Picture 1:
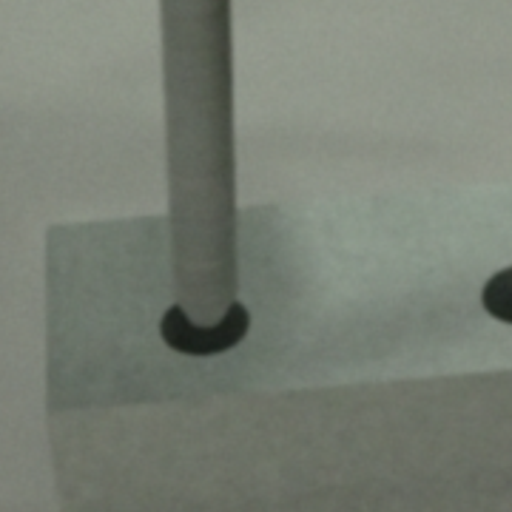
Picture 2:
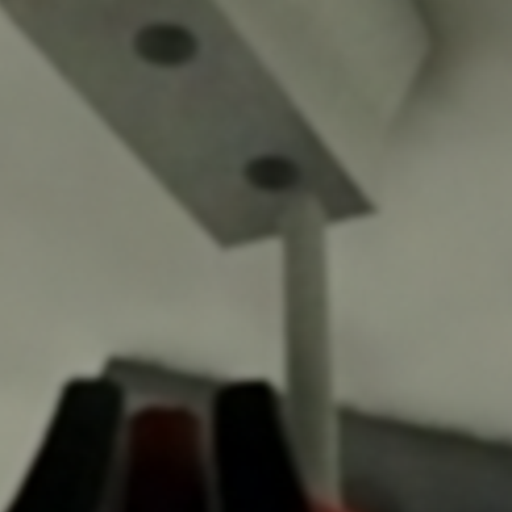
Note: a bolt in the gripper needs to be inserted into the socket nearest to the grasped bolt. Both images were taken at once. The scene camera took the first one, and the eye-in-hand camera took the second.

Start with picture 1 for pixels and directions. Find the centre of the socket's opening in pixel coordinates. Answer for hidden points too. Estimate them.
[204, 324]
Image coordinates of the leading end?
[205, 317]
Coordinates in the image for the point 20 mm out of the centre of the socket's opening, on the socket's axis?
[180, 159]
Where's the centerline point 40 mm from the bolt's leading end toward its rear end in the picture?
[195, 6]
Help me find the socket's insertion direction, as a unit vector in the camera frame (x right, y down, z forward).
[0.11, 0.75, 0.66]
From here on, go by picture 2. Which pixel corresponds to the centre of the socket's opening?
[272, 173]
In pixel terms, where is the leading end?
[302, 196]
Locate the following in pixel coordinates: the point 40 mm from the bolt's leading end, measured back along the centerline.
[311, 448]
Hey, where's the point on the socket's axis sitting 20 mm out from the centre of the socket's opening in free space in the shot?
[264, 298]
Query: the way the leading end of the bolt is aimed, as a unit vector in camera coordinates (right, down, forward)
[0.00, -0.70, 0.72]
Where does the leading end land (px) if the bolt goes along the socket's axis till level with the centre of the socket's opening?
[304, 162]
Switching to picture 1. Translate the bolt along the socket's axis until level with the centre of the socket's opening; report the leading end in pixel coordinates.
[212, 362]
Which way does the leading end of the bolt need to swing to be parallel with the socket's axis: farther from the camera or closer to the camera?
Closer
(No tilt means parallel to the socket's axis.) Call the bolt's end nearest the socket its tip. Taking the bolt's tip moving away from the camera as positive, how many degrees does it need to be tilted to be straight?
-7°
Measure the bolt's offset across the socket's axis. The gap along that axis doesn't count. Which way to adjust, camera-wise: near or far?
Far.
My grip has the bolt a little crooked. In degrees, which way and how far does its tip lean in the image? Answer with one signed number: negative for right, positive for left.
4°
